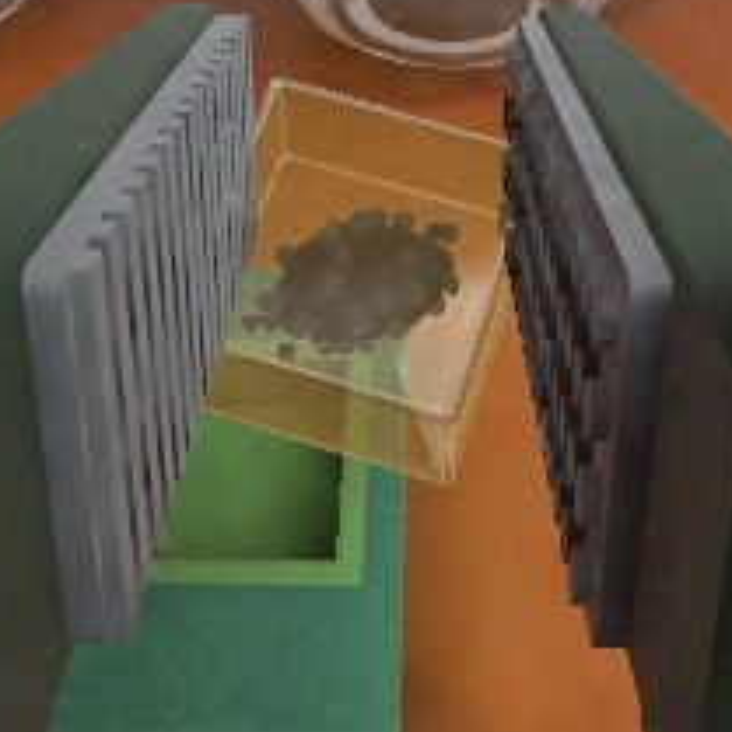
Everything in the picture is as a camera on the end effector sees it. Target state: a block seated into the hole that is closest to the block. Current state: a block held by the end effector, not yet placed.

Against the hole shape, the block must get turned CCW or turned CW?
CCW

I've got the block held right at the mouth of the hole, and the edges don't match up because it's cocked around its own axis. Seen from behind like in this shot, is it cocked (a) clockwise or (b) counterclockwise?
a

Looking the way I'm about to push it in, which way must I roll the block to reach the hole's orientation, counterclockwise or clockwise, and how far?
Counterclockwise, 17°.

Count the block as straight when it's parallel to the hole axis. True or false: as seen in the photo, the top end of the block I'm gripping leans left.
True

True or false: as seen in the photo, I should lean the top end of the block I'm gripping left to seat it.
False

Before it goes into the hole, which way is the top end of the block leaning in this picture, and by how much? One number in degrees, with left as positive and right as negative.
3°

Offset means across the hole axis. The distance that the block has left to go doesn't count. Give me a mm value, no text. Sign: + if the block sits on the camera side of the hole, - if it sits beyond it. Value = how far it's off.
7

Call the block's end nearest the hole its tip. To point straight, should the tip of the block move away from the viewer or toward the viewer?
toward

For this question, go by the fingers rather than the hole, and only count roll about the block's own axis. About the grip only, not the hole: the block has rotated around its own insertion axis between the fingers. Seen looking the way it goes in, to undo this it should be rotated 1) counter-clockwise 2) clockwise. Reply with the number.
1

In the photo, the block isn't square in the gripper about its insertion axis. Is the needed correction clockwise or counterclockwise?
Counterclockwise

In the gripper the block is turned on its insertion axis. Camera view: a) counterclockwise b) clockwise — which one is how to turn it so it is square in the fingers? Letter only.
a

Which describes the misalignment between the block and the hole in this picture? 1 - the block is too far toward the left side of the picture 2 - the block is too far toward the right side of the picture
2

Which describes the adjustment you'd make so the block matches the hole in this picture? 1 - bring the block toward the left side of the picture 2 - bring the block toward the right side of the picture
1

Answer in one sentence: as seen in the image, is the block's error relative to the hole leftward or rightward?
Its error is rightward.
